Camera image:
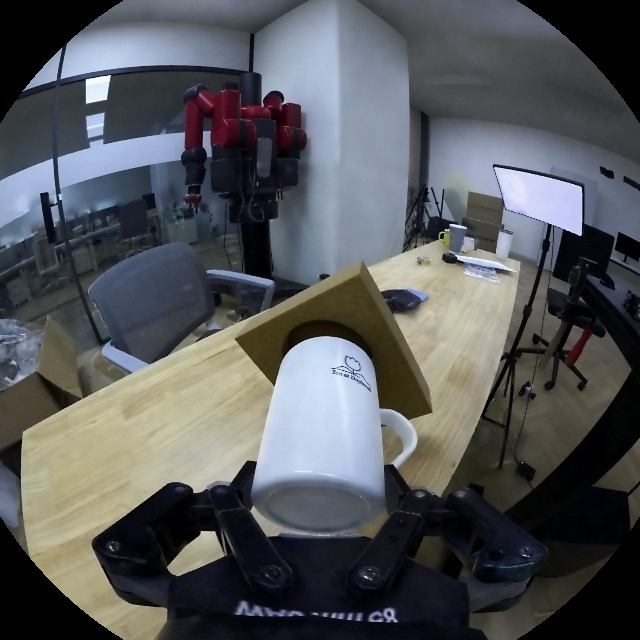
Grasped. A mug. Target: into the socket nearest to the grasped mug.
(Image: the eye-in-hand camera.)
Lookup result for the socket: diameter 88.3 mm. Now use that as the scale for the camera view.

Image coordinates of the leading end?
[326, 379]

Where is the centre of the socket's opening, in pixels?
[326, 359]

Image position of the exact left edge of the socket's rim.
[282, 346]

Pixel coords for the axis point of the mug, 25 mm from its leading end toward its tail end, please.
[325, 396]

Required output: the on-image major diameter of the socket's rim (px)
92

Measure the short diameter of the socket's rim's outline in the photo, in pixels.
70

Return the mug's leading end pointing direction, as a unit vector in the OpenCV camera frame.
[0.06, -0.34, 0.94]

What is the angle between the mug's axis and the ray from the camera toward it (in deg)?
33.2

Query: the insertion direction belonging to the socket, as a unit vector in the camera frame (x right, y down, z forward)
[0.20, -0.50, 0.84]

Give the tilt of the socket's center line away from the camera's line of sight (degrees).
40.5

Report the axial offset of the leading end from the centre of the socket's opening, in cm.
2.48

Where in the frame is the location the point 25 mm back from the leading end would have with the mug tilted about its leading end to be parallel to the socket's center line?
[321, 400]

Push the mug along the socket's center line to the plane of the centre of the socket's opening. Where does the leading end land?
[331, 361]

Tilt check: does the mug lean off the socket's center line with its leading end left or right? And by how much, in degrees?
6.0 deg left

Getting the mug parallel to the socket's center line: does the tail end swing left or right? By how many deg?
6.0 deg left

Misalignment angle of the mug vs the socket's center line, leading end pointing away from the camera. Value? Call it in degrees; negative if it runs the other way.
12.0

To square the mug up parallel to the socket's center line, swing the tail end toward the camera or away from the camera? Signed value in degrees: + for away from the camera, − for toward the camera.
12.0

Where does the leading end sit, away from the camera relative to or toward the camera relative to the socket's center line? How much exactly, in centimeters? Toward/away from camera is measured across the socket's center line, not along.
0.08 cm away
